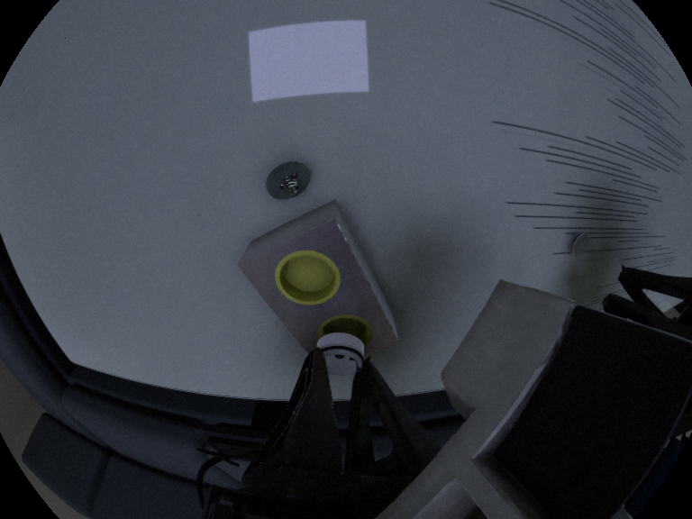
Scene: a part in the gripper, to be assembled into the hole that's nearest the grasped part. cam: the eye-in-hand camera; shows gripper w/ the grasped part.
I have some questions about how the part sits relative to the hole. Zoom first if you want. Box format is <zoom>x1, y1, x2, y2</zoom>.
<zoom>280, 280, 380, 380</zoom>
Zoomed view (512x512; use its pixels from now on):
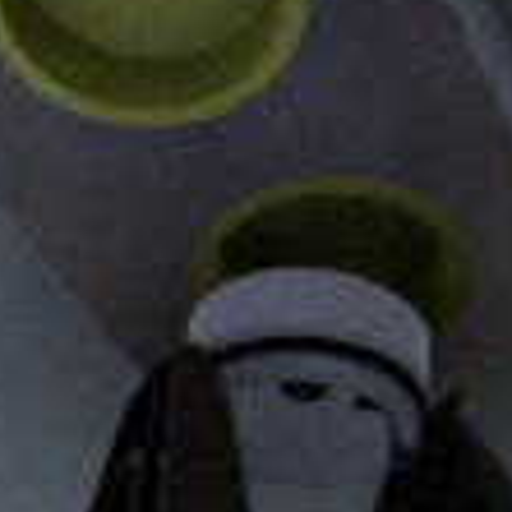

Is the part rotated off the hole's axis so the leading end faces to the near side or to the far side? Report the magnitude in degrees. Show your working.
If it were straight, the part would be seen about 48° from end-on
It's seen about 55° from end-on
Its rear end leans 55 - 48 = 7° to the far side, so its leading end points to the near side
Final answer: 7 deg to the near side

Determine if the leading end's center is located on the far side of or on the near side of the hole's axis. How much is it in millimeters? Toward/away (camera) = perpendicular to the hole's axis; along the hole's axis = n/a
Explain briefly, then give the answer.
Leading end at [308, 337], hole at [332, 282]
Gap along the axis ≈ 5.0 mm
Pushed straight in, it lands at [307, 305]
Its miss has a component of 22.4 px to the far side
Scale that way ≈ 5.9 px/mm
Offset = 22.4 / 5.9 = 3.8 mm
Final answer: 3.8 mm to the far side

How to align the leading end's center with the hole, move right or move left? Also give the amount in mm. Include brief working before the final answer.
Leading end at [308, 337], hole at [332, 282]
Gap along the axis ≈ 5.0 mm
Pushed straight in, it lands at [307, 305]
Its miss has a component of 25.7 px left
Scale that way ≈ 8.7 px/mm
Offset = 25.7 / 8.7 = 3.0 mm
Final answer: 3.0 mm right

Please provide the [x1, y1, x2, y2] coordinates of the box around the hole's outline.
[209, 192, 454, 361]

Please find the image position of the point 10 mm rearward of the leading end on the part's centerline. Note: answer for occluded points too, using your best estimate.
[302, 411]

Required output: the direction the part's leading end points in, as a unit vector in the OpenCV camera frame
[0.04, -0.59, 0.80]

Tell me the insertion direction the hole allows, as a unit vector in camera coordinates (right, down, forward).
[-0.03, -0.50, 0.87]
